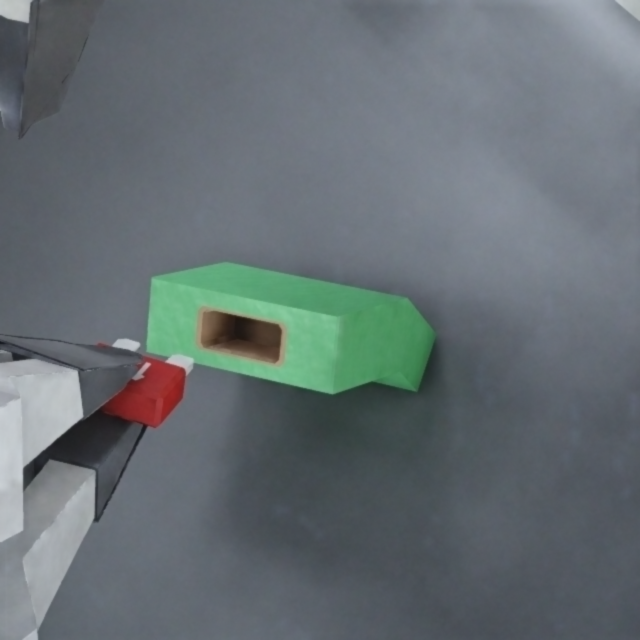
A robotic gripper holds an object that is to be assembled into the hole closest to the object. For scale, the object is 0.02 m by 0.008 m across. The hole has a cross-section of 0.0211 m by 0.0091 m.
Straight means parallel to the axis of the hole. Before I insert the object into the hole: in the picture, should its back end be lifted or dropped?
Lifted
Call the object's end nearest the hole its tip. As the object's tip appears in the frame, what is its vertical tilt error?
Tip tilted up
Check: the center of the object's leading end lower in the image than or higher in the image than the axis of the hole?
higher
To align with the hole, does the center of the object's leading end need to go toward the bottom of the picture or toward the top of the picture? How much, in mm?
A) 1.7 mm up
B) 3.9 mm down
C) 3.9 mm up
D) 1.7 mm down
D
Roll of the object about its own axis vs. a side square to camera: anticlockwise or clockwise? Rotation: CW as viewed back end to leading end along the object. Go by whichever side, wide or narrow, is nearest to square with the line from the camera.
anticlockwise
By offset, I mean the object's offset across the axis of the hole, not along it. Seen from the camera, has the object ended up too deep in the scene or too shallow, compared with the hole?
Too shallow
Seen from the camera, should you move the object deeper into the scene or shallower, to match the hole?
Deeper
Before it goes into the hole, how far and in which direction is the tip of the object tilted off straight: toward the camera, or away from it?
6° away from the camera
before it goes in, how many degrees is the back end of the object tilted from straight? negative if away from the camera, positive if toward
+6°
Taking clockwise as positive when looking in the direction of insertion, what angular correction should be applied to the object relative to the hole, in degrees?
-9°
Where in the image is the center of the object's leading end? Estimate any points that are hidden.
(159, 349)
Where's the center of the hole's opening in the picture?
(240, 336)
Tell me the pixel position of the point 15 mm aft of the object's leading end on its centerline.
(130, 380)
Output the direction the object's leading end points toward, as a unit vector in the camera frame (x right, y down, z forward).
[0.31, -0.41, 0.86]
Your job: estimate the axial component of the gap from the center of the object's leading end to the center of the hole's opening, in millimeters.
40.6 mm
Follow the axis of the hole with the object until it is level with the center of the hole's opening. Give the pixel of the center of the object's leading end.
(261, 322)
